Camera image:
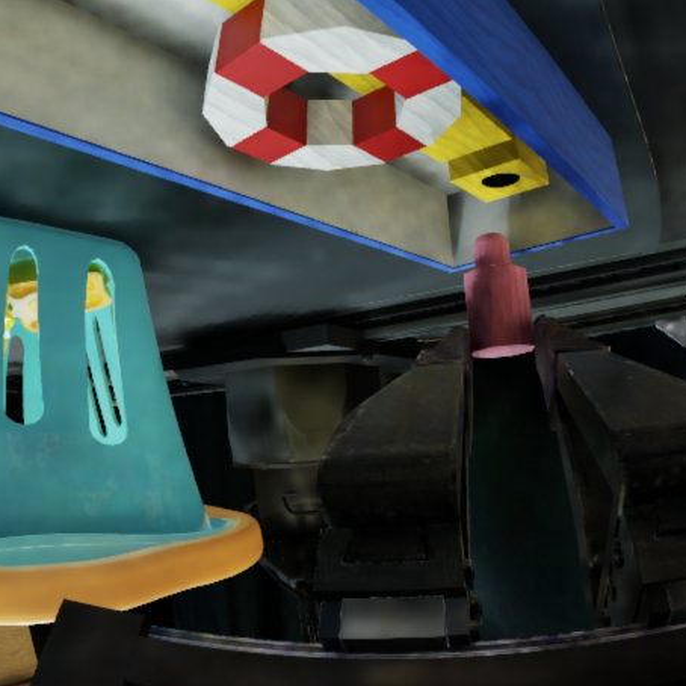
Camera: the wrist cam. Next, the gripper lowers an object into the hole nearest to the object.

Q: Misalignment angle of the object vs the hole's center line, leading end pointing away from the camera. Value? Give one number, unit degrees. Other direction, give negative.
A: 3.1
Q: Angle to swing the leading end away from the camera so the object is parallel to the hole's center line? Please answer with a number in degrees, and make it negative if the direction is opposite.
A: -3.1
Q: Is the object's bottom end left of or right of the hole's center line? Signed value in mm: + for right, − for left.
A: -5.2
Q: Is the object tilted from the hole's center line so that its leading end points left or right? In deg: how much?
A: 0.4 deg right
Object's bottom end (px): (489, 237)
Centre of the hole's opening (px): (501, 182)
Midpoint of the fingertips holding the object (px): (501, 337)
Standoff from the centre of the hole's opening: 16.1 mm
